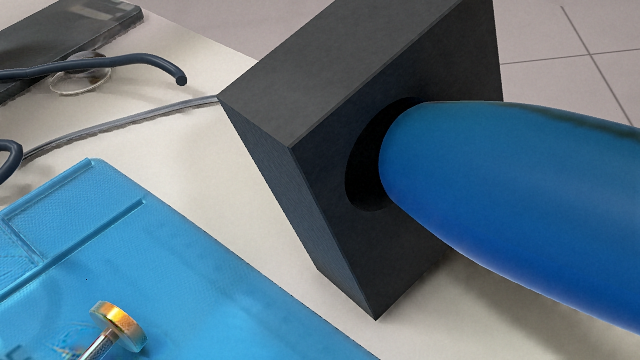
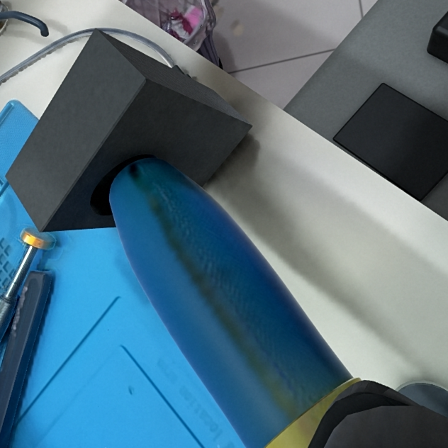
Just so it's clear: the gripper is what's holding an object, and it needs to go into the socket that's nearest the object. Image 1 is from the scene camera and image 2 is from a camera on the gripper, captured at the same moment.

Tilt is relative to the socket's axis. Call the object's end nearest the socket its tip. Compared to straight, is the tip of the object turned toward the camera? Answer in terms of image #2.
No
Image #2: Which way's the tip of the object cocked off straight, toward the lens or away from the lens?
Away
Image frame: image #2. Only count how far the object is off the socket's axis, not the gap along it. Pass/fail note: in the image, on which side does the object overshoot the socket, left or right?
Right
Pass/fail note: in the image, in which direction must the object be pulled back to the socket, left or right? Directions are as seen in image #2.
Left
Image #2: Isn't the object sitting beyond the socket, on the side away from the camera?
No
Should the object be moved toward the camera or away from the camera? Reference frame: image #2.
away from the camera
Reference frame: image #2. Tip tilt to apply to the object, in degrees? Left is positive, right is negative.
+4°
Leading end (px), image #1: (413, 153)
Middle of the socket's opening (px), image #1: (392, 156)
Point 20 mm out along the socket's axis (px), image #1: (445, 189)
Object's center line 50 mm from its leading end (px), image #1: (570, 207)
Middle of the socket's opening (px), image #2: (127, 186)
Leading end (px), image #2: (139, 183)
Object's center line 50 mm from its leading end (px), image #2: (200, 270)
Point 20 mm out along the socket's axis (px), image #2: (153, 219)
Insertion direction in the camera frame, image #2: [-0.61, -0.67, 0.43]
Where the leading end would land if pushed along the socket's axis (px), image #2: (135, 177)
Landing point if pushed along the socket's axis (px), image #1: (405, 147)
